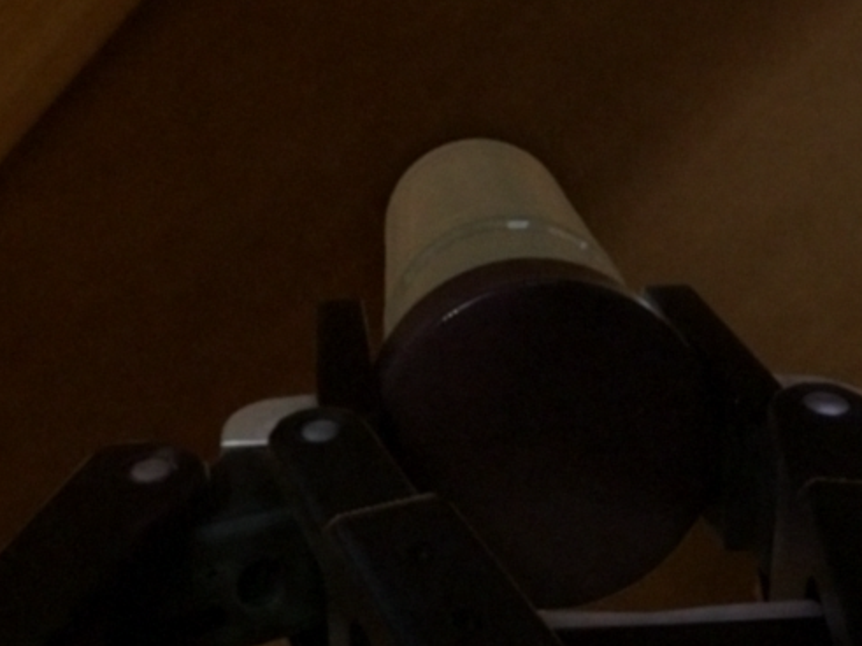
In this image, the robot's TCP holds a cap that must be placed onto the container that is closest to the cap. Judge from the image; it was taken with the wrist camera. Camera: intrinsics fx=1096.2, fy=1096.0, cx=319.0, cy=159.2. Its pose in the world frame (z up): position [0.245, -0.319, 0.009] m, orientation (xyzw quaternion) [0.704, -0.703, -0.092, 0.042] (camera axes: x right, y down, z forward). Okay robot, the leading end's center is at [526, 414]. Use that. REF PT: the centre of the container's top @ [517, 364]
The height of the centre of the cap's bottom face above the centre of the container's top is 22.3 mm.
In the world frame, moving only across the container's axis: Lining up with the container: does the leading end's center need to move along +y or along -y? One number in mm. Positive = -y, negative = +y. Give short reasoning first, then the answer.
Move right ≈ 0.7 mm, along [0.28, -0.96, 0.00]
Move farther from the camera ≈ 1.8 mm, along [-0.96, -0.28, 0.00]
y: 0.7 × -0.96 + 1.8 × -0.28 = -1.2 mm
=> 1.2
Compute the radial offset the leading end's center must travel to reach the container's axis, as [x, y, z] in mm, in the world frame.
[-1.6, -1.2, 0.0]
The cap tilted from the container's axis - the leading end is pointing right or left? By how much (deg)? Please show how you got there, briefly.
Leading end at [526, 414]
10 mm back along its center line: [542, 444]
If it were straight, that would be at [535, 447]
The difference has a component of 7.5 px right
At about 7.96 px/mm, that's 7.5 / 7.96 = 0.9 mm
Its back end leans asin(0.9 / 10) = 5° that way, so its leading end points left
=> left, 5°
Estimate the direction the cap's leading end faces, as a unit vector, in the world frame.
[-0.04, 0.09, -1.00]
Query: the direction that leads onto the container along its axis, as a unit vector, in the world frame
[0.00, 0.00, -1.00]
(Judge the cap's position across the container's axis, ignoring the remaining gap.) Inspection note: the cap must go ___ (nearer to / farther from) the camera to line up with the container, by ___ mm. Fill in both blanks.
Farther from, 1.8 mm
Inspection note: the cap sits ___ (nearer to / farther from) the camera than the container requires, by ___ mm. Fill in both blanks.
Nearer to, 1.8 mm
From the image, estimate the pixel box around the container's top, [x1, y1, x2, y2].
[392, 244, 644, 480]
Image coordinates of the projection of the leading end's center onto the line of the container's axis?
[535, 425]
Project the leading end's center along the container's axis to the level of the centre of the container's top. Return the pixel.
[510, 355]
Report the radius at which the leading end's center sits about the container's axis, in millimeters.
2.0 mm
